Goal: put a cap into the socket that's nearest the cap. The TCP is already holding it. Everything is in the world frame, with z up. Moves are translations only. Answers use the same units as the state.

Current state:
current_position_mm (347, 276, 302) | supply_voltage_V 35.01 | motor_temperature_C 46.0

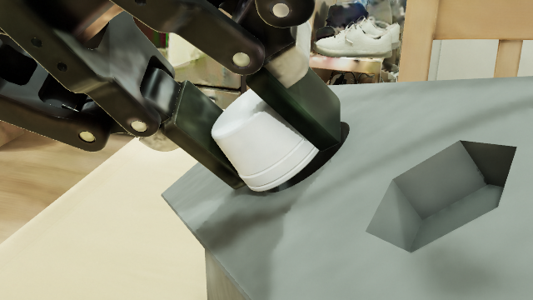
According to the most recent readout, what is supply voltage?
35.01 V
